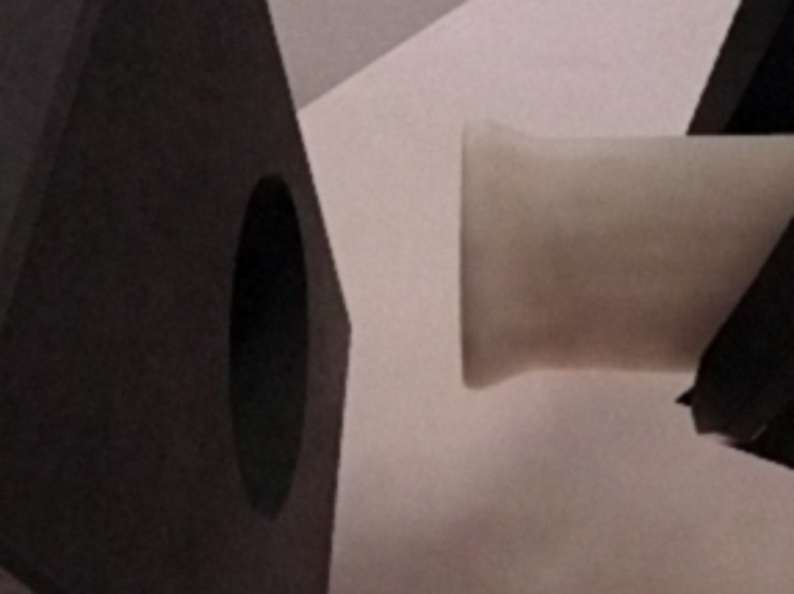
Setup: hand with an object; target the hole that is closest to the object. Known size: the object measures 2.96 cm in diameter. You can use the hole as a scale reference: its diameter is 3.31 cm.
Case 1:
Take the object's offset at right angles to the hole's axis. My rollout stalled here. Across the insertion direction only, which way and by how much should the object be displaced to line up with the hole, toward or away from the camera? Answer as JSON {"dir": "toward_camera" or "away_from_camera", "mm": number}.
{"dir": "toward_camera", "mm": 18}
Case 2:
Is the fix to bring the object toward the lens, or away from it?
Toward the lens, 18 mm.
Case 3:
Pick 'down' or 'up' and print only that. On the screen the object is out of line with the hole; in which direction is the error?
up
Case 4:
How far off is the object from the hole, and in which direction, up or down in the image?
9 mm up
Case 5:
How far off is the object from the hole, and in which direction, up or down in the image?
9 mm up
